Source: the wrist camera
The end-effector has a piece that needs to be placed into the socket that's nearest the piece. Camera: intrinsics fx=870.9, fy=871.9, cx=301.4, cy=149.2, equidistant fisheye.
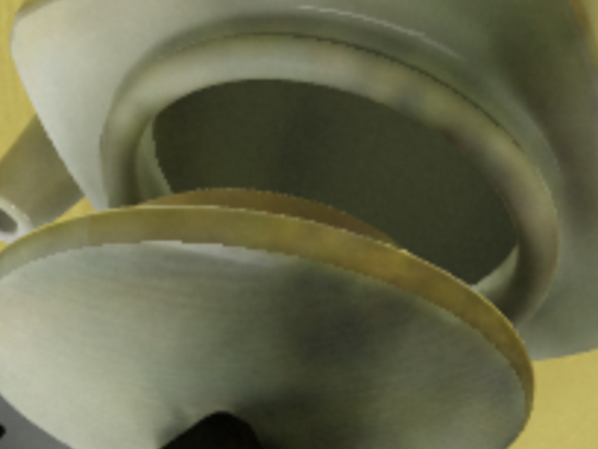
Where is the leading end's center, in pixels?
[259, 299]

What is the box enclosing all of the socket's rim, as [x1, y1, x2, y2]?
[122, 83, 519, 356]

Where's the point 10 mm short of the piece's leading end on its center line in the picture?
[245, 384]

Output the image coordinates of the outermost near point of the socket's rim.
[367, 101]

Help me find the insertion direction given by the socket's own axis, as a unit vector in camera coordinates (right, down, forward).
[0.27, -0.69, 0.67]

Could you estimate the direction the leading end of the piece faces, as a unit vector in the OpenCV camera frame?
[0.11, -0.73, 0.67]

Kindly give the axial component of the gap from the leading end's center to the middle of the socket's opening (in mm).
3.7 mm

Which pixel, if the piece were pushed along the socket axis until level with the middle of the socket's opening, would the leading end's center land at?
[270, 271]

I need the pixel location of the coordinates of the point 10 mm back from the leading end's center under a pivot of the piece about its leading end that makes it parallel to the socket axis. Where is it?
[229, 380]

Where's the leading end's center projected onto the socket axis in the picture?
[303, 271]

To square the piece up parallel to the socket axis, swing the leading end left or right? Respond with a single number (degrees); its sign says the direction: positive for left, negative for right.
-9

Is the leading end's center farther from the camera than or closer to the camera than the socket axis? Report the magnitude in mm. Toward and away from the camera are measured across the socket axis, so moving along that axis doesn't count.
Farther, 7.6 mm

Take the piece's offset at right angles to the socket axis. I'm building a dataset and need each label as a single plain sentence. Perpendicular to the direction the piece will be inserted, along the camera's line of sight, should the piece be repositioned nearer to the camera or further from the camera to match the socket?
It should be repositioned nearer to the camera.

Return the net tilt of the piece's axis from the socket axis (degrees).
9°
